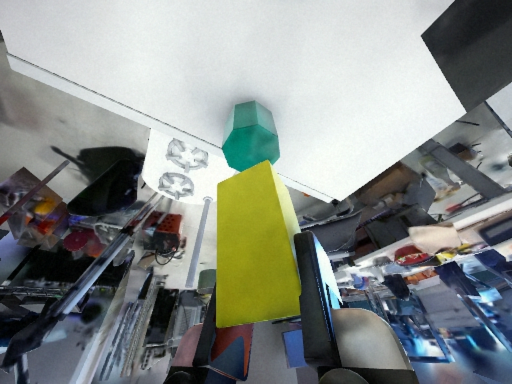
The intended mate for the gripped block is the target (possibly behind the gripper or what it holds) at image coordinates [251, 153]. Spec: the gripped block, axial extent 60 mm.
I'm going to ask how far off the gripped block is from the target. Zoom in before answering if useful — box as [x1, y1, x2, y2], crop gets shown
[90, 74, 400, 384]
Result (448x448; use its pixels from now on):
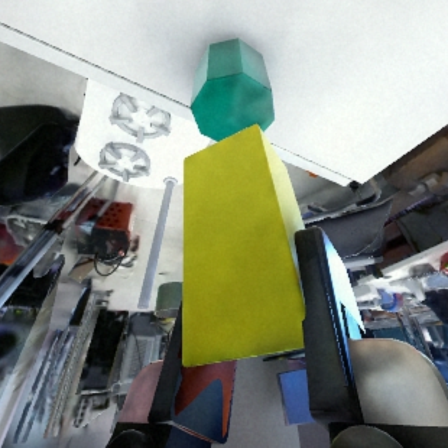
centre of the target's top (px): (234, 114)
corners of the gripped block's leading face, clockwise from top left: (182, 157), (257, 121), (286, 167), (224, 192)
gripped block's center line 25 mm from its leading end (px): (247, 222)
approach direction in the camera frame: [-0.05, -0.73, 0.68]
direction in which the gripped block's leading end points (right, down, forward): [-0.13, -0.79, 0.60]
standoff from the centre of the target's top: 30 mm
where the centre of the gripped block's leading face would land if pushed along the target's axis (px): (235, 117)
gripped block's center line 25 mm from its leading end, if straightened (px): (241, 218)

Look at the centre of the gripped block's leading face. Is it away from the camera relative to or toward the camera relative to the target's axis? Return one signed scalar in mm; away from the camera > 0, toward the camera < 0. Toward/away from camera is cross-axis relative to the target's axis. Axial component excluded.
2

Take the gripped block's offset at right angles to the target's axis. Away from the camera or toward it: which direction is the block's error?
Away from the camera.

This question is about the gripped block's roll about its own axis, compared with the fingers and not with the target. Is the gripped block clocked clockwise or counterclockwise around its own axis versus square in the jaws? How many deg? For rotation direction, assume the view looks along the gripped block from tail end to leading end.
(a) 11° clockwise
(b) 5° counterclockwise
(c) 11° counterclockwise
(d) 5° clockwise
d

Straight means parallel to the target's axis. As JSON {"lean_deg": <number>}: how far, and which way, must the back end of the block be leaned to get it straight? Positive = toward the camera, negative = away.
{"lean_deg": 6}

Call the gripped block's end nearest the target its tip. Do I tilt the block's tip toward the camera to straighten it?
No.
